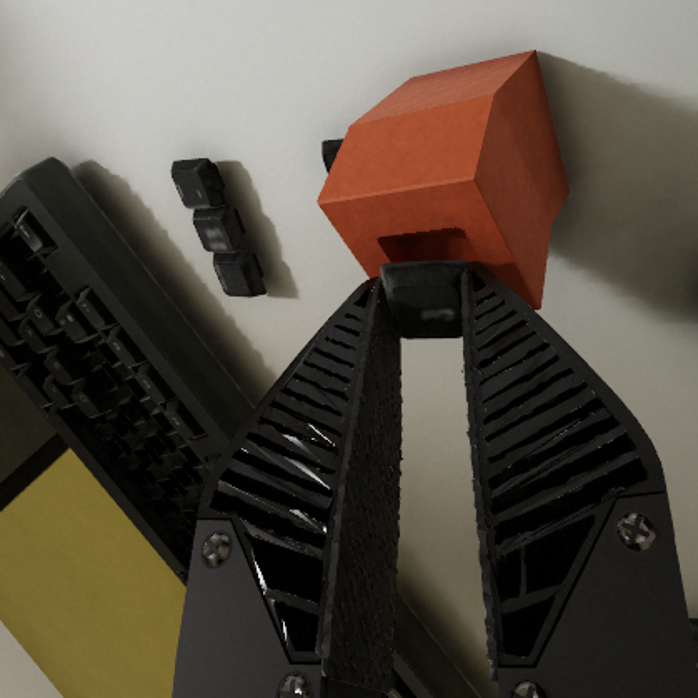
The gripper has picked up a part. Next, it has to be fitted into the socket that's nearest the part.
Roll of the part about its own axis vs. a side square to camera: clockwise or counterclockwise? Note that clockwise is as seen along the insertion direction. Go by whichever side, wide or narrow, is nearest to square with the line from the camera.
Counterclockwise
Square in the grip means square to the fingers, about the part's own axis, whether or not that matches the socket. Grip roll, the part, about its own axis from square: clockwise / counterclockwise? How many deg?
9° clockwise
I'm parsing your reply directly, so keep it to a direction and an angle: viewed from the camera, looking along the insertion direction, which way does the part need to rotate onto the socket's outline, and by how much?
counterclockwise 14°
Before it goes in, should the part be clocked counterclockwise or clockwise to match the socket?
counterclockwise
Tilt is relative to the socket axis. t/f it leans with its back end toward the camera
true
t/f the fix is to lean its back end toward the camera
false
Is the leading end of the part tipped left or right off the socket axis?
Left
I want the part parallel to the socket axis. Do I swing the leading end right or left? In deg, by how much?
5° right
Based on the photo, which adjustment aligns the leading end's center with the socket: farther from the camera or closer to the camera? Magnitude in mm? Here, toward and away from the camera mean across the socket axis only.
0 mm
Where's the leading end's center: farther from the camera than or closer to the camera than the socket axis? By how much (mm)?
0 mm
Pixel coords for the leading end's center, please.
(431,279)
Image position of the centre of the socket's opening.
(435,263)
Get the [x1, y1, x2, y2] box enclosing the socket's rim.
[374, 226, 496, 295]
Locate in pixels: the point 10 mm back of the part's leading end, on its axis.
(427,312)
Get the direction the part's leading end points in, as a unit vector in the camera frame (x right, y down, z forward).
[0.16, -0.53, 0.83]
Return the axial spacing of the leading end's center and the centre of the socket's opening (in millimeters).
4
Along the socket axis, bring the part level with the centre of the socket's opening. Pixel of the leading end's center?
(435,264)
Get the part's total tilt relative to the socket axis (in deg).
15
